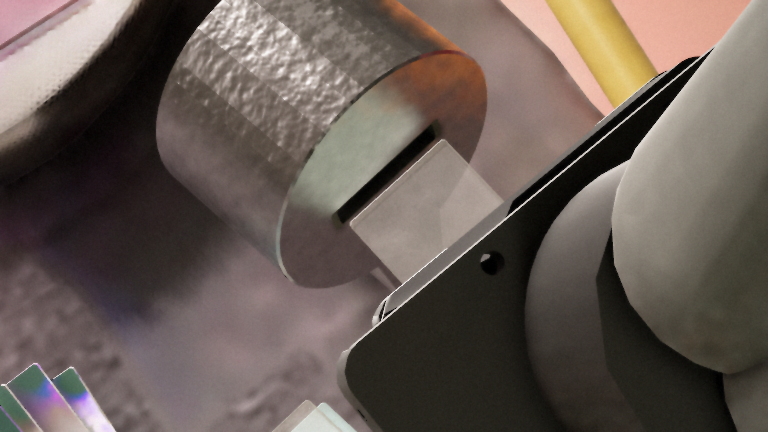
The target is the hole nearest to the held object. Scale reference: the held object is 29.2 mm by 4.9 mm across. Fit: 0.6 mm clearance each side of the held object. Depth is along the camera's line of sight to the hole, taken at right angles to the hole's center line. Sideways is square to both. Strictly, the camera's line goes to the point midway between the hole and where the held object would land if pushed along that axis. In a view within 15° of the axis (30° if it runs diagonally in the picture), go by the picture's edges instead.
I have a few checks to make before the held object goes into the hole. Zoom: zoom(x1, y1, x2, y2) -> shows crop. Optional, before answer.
zoom(310, 100, 490, 280)
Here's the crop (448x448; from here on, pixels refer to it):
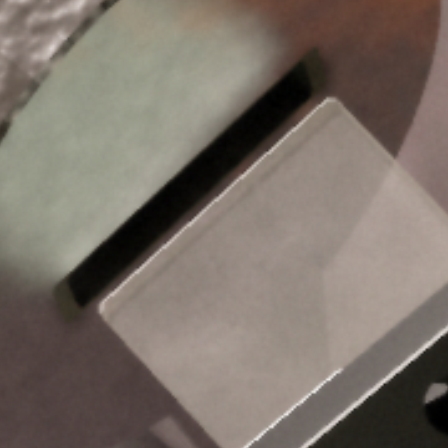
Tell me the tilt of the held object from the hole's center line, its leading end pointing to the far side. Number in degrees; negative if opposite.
-10
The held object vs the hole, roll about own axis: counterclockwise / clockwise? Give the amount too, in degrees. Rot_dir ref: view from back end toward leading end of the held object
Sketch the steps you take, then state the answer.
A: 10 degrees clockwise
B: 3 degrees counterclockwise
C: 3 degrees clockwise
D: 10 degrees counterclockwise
Across its leading end, its midline runs from (99, 313) to (335, 99)
Matched to the hole, that would run from (95, 305) to (337, 109)
So it's rolled about 10° counterclockwise
Answer: D
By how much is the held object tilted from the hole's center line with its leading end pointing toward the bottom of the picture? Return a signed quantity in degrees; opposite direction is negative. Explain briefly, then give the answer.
Leading end at (217, 206)
10 mm back along its center line: (288, 283)
If it were straight, that would be at (292, 268)
The difference has a component of 13.8 px toward the bottom of the picture
At about 11.04 px/mm, that's 13.8 / 11.04 = 1.3 mm
Its back end leans asin(1.3 / 10) = 7° that way, so its leading end points toward the top of the picture
Answer: -7
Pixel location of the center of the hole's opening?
(191, 184)
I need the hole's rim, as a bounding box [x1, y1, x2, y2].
[66, 58, 313, 311]
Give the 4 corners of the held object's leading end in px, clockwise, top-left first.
(93, 307), (331, 92), (339, 107), (104, 320)
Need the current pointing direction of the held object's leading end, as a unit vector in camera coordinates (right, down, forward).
[-0.65, -0.70, 0.31]
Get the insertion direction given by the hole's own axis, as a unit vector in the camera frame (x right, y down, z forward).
[-0.68, -0.57, 0.47]
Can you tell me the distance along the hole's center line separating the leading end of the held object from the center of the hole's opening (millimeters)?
3.7 mm
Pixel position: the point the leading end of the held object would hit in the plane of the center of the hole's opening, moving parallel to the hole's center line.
(189, 184)
